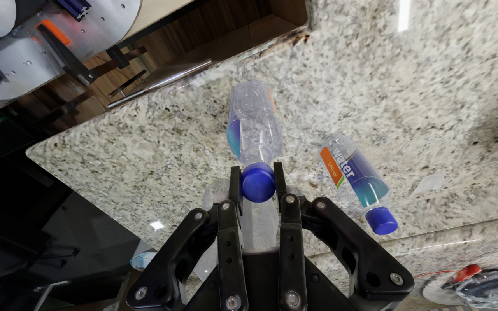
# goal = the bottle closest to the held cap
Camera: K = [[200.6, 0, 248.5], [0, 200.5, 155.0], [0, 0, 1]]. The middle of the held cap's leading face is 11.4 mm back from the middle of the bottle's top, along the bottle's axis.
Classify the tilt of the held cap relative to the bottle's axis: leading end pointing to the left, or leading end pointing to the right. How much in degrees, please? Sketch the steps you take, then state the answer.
Leading end at (258, 177)
20 mm back along its center line: (257, 185)
If it were straight, that would be at (259, 194)
The difference has a component of 0.8 px to the left
At about 1.21 px/mm, that's 0.8 / 1.21 = 0.7 mm
Its tail end leans asin(0.7 / 20) = 2° that way, so its leading end points to the right
Final answer: right, 2°

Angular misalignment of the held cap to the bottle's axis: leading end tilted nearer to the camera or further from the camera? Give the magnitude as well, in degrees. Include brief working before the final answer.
If it were straight, the held cap would be seen about 44° from end-on
It's seen about 18° from end-on
Its tail end leans 44 - 18 = 26° nearer to the camera, so its leading end points further from the camera
Final answer: further, 26°

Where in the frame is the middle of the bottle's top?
(257, 169)

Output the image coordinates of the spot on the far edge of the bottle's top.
(258, 179)

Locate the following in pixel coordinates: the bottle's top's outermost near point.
(257, 159)

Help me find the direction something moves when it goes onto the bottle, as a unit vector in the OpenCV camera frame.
[-0.02, -0.61, 0.79]

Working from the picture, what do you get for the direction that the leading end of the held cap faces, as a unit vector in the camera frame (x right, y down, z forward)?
[0.05, -0.20, 0.98]

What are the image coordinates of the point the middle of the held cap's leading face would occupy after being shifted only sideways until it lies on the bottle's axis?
(258, 178)
